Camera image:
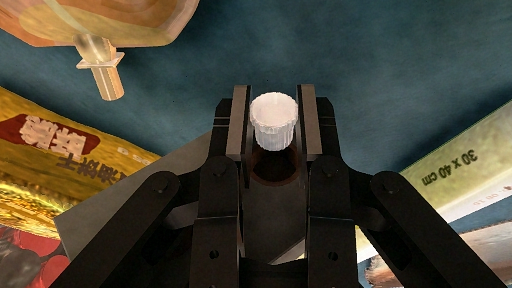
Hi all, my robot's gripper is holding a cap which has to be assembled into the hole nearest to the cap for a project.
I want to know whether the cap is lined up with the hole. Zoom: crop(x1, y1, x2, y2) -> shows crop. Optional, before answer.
crop(220, 80, 350, 210)
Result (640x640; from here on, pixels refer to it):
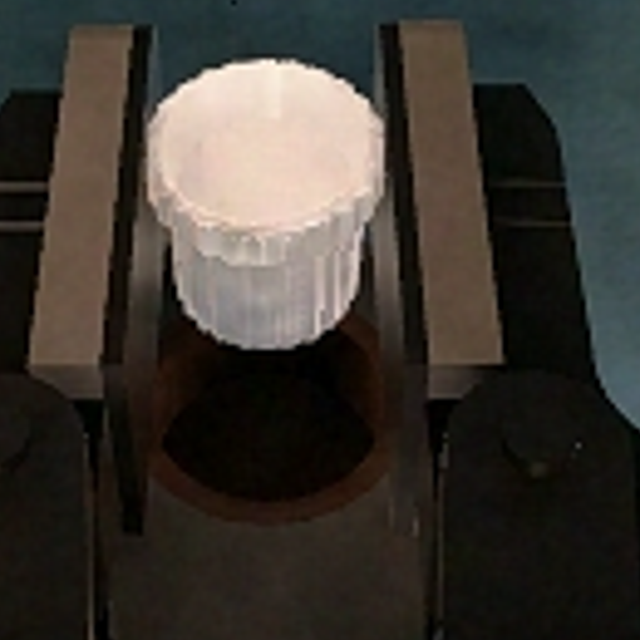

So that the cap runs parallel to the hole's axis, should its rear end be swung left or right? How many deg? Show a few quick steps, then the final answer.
Leading end at [266, 280]
10 mm back along its center line: [265, 204]
If it were straight, that would be at [265, 205]
The difference has a component of 0.4 px left
At about 12.23 px/mm, that's 0.4 / 12.23 = 0.0 mm
Its rear end leans asin(0.0 / 10) = 0° that way
=> 0°

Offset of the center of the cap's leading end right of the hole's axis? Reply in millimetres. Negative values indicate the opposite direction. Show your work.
Leading end at [266, 280], hole at [267, 401]
Gap along the axis ≈ 11.3 mm
Pushed straight in, it lands at [267, 357]
Its miss has a component of 1.3 px right
Scale that way ≈ 11.05 px/mm
Offset = 1.3 / 11.05 = 0.1 mm
=> +0.1

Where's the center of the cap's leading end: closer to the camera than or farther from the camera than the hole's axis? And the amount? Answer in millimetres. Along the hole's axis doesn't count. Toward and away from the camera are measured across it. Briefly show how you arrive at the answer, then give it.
Leading end at [266, 280], hole at [267, 401]
Gap along the axis ≈ 11.3 mm
Pushed straight in, it lands at [267, 357]
Its miss has a component of 43.9 px farther from the camera
Scale that way ≈ 9.02 px/mm
Offset = 43.9 / 9.02 = 4.9 mm
=> Farther, 4.9 mm
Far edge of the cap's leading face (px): [265, 211]
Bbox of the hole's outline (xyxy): [150, 308, 385, 502]
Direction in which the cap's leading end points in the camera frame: [0.05, 0.61, 0.79]
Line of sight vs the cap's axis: 38°
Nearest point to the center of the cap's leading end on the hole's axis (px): [266, 325]
